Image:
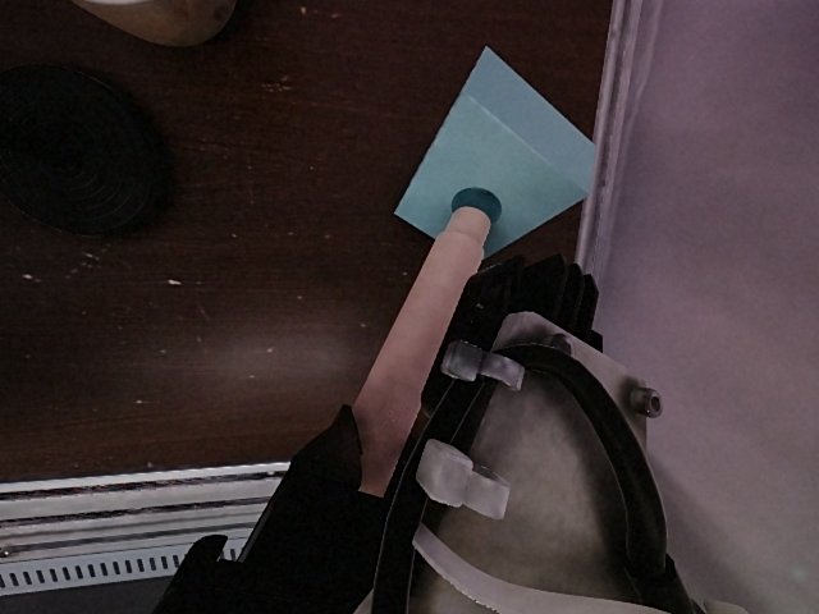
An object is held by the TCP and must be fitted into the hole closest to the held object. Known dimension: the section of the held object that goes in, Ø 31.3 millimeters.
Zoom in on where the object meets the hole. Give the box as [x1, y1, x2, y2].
[350, 190, 600, 440]
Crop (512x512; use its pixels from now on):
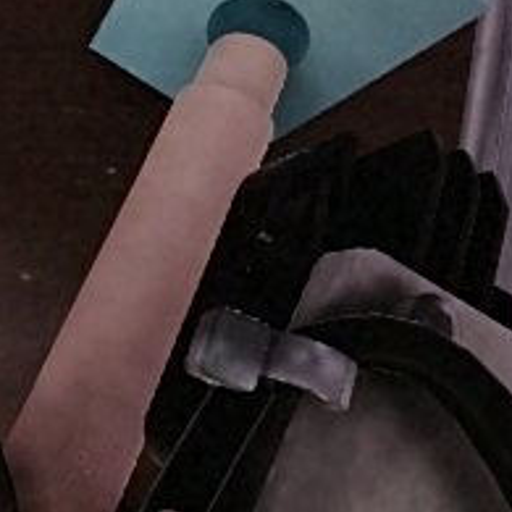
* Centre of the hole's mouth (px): (256, 38)
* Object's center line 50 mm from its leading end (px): (186, 198)
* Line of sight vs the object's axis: 57°
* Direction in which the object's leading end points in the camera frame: [0.42, -0.89, 0.17]
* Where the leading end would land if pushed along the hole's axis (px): (254, 46)
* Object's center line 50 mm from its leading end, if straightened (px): (202, 190)
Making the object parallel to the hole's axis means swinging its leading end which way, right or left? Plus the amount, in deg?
Left, 4°
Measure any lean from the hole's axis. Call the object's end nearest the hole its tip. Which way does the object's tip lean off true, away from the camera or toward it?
Toward
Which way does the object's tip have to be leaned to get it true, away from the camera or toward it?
Away
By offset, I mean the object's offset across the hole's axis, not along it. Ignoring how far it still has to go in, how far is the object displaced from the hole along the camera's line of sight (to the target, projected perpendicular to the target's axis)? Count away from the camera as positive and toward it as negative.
+3.4 mm
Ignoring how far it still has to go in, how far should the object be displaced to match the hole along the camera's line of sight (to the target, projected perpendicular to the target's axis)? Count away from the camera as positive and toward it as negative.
-3.4 mm
